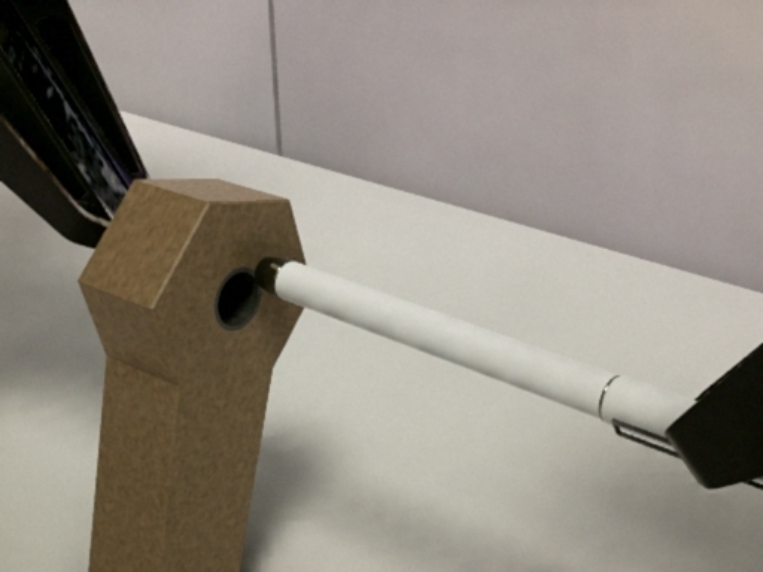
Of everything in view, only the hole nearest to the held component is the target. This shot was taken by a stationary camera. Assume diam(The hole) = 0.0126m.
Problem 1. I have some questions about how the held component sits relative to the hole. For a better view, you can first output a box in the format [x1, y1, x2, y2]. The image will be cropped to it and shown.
[180, 200, 380, 400]
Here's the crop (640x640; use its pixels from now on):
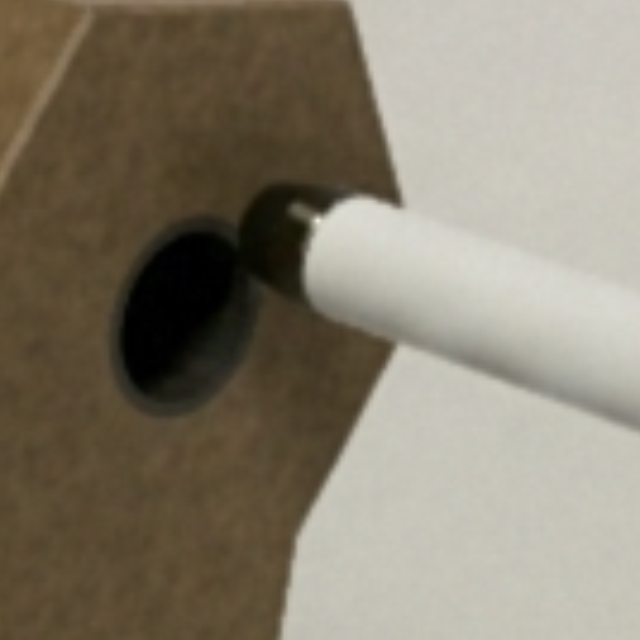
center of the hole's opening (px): [186, 317]
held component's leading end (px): [254, 223]
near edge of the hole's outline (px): [127, 298]
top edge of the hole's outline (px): [216, 232]
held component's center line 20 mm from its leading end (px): [466, 300]
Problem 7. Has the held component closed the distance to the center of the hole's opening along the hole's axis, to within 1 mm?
no
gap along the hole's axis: 3 mm
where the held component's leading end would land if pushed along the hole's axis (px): [220, 211]
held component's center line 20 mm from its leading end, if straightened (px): [470, 295]
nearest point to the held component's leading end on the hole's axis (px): [220, 329]
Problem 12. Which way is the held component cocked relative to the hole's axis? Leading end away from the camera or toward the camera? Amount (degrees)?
0.6 degrees away
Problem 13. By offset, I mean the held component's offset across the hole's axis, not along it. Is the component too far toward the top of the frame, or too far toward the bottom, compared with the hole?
Too far toward the top
